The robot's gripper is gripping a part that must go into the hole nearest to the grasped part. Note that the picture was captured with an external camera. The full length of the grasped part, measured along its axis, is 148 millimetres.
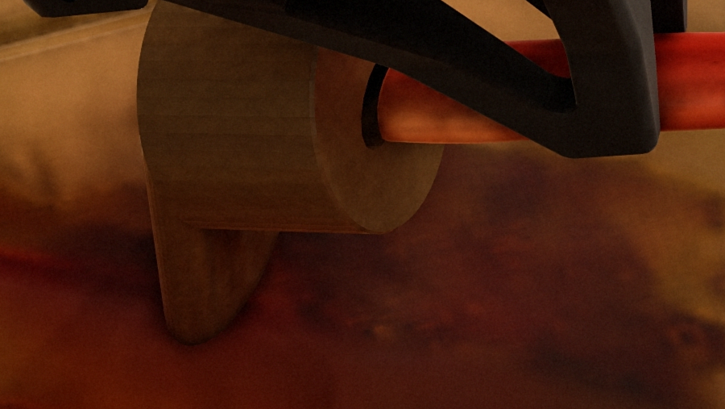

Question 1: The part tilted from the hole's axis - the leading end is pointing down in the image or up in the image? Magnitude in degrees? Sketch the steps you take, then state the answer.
Leading end at (388, 95)
30 mm back along its center line: (576, 86)
If it were straight, that would be at (574, 98)
The difference has a component of 11.1 px up in the image
At about 7.16 px/mm, that's 11.1 / 7.16 = 1.6 mm
Its back end leans asin(1.6 / 30) = 3° that way, so its leading end points down in the image
So: Down, 3 degrees
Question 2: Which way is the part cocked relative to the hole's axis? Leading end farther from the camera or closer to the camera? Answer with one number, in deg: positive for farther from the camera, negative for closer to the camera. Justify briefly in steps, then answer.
If it were straight, the part would be seen about 60° from end-on
It's seen about 61° from end-on
Its back end leans 61 - 60 = 1° farther from the camera, so its leading end points closer to the camera
So: -1
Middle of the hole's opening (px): (383, 96)
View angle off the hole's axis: 60 degrees
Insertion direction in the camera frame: [-0.85, -0.02, 0.53]
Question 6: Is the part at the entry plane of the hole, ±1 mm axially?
Yes
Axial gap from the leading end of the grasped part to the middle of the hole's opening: 0.6 mm
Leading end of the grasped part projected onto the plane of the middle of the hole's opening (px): (384, 95)
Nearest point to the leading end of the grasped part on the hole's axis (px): (387, 96)
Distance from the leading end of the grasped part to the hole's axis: 0.2 mm
